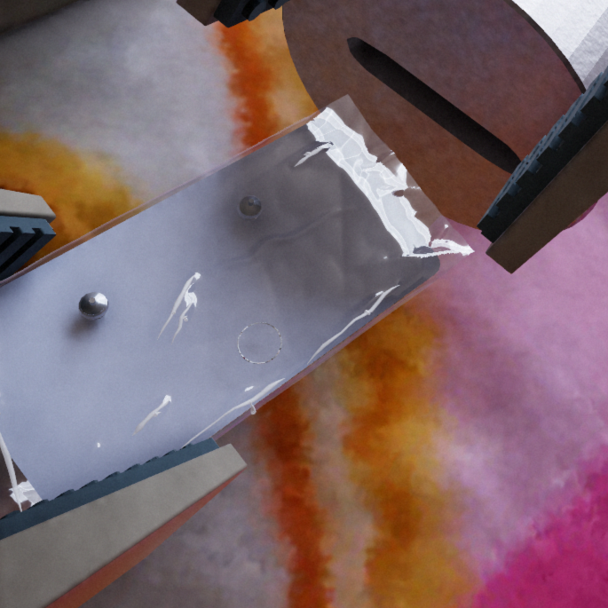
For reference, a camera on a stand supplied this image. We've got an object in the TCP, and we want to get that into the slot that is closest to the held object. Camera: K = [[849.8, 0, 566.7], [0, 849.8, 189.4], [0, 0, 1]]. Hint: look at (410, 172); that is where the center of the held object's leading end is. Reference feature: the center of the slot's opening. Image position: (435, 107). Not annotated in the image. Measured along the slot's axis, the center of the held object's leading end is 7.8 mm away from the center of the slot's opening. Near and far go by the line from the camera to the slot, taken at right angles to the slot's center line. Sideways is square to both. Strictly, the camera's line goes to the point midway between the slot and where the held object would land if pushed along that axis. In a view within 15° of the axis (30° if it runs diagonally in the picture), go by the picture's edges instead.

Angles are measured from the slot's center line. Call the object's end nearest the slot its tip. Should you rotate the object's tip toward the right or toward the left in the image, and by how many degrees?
Toward the left, 16.6°
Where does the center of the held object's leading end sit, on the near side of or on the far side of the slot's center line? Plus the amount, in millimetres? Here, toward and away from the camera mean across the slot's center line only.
Far side, 10 mm
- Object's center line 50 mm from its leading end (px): (157, 328)
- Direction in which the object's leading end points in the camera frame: [0.67, -0.49, 0.56]
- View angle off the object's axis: 64.3°
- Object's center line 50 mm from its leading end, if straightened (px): (227, 392)
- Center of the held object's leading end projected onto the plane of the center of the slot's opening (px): (433, 145)
